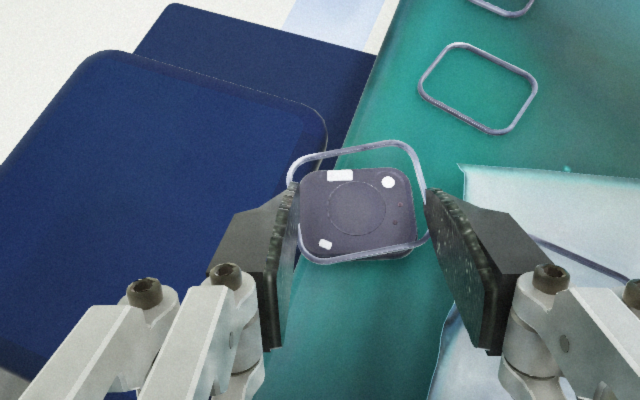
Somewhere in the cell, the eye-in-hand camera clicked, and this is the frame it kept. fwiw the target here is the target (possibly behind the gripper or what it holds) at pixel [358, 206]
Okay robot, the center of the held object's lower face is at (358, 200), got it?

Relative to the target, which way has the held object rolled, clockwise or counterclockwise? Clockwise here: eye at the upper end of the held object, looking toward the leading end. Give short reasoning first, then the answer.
Across its leading end, its midline runs from (292, 213) to (425, 188)
Matched to the target, that would run from (291, 201) to (427, 200)
So it's rolled about 11° counterclockwise
Answer: counterclockwise
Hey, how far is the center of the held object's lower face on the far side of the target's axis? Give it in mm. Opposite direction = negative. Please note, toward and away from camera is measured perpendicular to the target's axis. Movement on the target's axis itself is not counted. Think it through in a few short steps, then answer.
Leading end at (358, 200), target at (358, 206)
Gap along the axis ≈ 12.1 mm
Pushed straight on, it lands at (357, 214)
Its miss has a component of 8.1 px toward the camera
Scale that way ≈ 2.65 px/mm
Offset = 8.1 / 2.65 = 3.1 mm
Answer: -3.1
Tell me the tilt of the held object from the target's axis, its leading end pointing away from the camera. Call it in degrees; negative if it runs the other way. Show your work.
Leading end at (358, 200)
10 mm back along its center line: (360, 190)
If it were straight, that would be at (360, 187)
The difference has a component of 3.4 px toward the camera
At about 3.03 px/mm, that's 3.4 / 3.03 = 1.1 mm
Its upper end leans asin(1.1 / 10) = 6° that way, so its leading end points away from the camera
Answer: 6
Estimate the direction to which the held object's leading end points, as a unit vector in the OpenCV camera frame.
[0.03, 0.30, 0.95]
